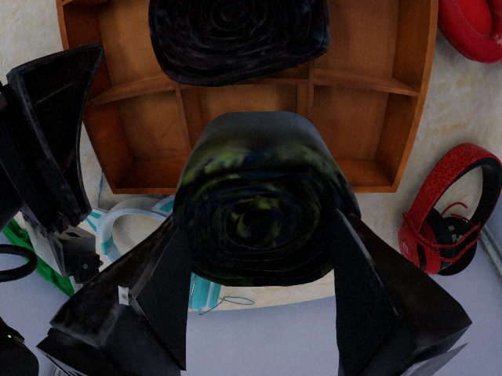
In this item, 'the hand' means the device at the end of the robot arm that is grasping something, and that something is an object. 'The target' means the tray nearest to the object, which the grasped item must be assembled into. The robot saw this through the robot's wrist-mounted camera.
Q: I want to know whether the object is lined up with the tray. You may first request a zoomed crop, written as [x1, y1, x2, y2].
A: [110, 20, 390, 300]
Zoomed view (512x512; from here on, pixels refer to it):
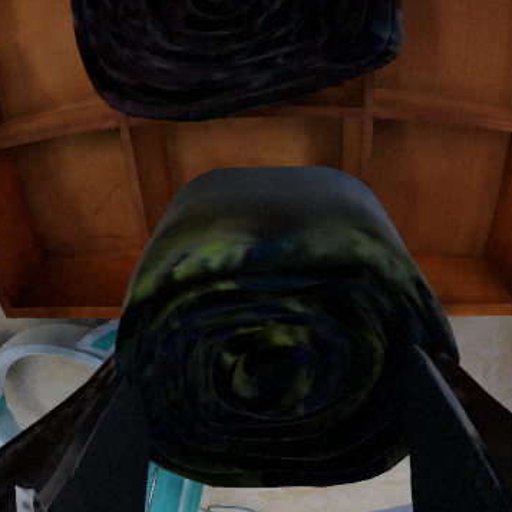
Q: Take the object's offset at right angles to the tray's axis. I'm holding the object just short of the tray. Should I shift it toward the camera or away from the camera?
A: I should shift it toward the camera.
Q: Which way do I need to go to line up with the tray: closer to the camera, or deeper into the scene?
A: Closer to the camera.
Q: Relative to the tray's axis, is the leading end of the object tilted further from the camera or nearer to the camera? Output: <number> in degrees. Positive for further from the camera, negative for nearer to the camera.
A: 3
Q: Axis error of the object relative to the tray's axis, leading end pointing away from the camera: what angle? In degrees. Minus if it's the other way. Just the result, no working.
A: 3
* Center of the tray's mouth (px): (250, 222)
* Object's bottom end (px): (278, 272)
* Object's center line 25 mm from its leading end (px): (279, 314)
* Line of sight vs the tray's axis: 27°
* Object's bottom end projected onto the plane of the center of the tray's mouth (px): (278, 248)
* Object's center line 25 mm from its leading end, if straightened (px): (278, 317)
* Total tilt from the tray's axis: 3°
